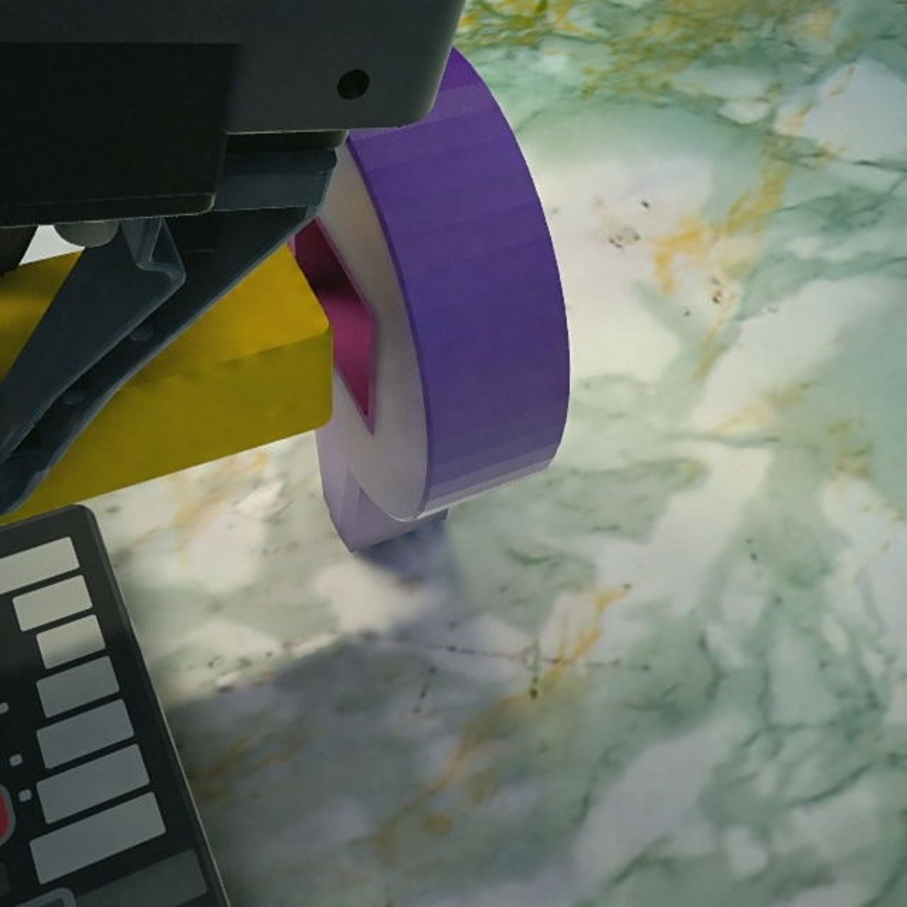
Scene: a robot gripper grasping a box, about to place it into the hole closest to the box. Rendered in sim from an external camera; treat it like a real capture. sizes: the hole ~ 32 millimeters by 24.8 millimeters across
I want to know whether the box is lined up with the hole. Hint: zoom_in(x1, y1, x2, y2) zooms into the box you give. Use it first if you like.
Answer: zoom_in(80, 20, 590, 530)
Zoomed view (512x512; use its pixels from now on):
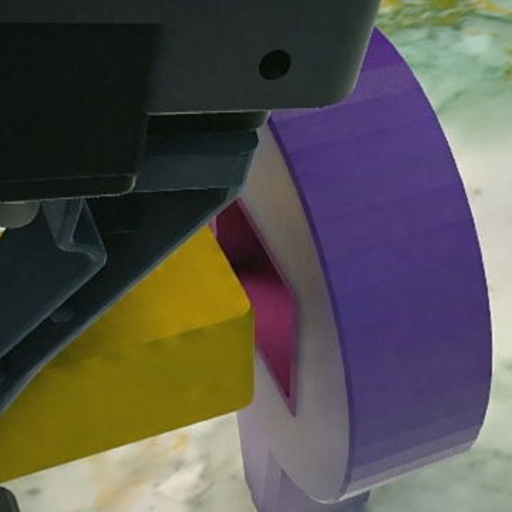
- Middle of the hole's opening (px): (251, 282)
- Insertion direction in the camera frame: [0.90, -0.31, 0.31]
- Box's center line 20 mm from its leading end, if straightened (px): (98, 332)
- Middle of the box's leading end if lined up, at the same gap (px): (216, 292)
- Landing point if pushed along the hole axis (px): (260, 286)
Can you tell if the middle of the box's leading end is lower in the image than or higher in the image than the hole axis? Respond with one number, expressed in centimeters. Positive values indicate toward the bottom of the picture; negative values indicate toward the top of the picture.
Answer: 0.09
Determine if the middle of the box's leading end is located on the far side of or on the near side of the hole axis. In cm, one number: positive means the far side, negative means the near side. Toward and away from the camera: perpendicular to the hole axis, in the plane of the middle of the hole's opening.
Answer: -0.47
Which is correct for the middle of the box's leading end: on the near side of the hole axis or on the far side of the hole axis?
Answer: Near side
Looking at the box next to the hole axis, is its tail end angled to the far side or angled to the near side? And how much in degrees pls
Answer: Near side, 0.6°
